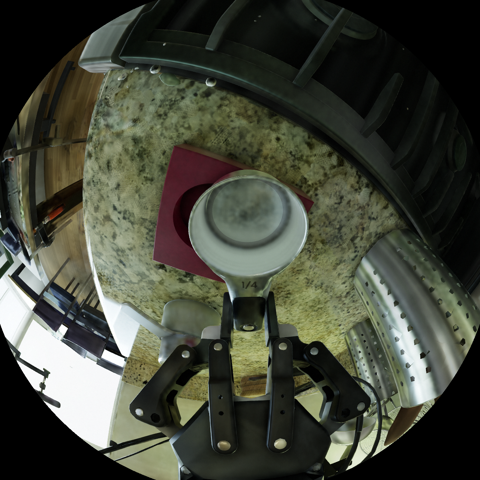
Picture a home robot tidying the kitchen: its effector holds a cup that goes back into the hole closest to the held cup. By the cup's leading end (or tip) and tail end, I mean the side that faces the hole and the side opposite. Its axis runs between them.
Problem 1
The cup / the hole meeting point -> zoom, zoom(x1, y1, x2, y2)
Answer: zoom(70, 80, 360, 370)
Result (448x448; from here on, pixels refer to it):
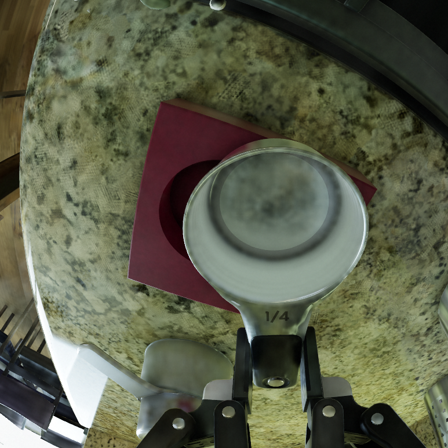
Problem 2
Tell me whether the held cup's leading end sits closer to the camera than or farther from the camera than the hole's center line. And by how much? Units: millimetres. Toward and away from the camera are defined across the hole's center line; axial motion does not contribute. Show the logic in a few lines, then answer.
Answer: Leading end at x=274, y=204, hole at x=218, y=220
Gap along the axis ≈ 11.6 mm
Pushed straight in, it lands at x=273, y=193
Its miss has a component of 33.2 px closer to the camera
Scale that way ≈ 2.03 px/mm
Offset = 33.2 / 2.03 = 16.4 mm
So: Closer, 16.4 mm
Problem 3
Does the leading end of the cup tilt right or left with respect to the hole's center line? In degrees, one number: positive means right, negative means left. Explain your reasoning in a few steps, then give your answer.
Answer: Leading end at x=274, y=204
20 mm back along its center line: x=276, y=231
If it were straight, that would be at x=277, y=230
The difference has a component of 0.8 px left
At about 3.02 px/mm, that's 0.8 / 3.02 = 0.3 mm
Its tail end leans asin(0.3 / 20) = 1° that way, so its leading end points right
So: 1
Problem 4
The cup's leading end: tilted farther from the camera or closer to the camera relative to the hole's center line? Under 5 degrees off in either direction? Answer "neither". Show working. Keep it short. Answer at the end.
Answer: If it were straight, the cup would be seen about 25° from end-on
It's seen about 26° from end-on
Its tail end leans 26 - 25 = 1° farther from the camera, so its leading end points closer to the camera
So: neither
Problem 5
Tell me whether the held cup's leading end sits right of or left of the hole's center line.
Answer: Right
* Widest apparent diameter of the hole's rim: 124 px
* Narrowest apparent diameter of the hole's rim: 108 px
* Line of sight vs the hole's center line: 30 degrees
